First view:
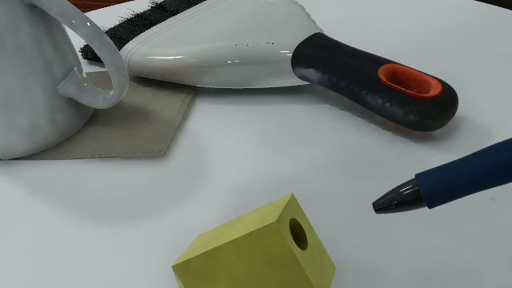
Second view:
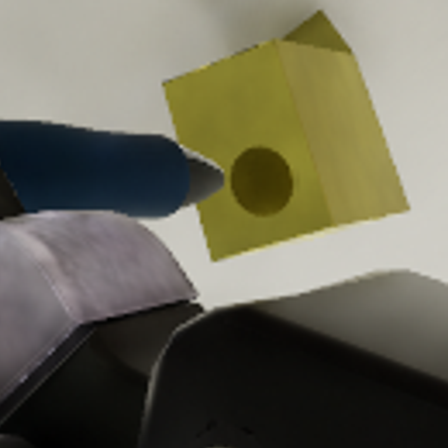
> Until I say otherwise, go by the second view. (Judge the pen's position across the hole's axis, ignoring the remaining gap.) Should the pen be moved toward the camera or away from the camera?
away from the camera
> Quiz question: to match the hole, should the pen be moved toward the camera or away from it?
Away from it
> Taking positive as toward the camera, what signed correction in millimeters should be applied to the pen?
-6 mm
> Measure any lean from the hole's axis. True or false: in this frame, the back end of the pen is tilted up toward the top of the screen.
True
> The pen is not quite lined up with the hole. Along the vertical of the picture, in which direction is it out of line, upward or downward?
Upward
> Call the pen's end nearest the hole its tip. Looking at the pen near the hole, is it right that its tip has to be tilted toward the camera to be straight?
No
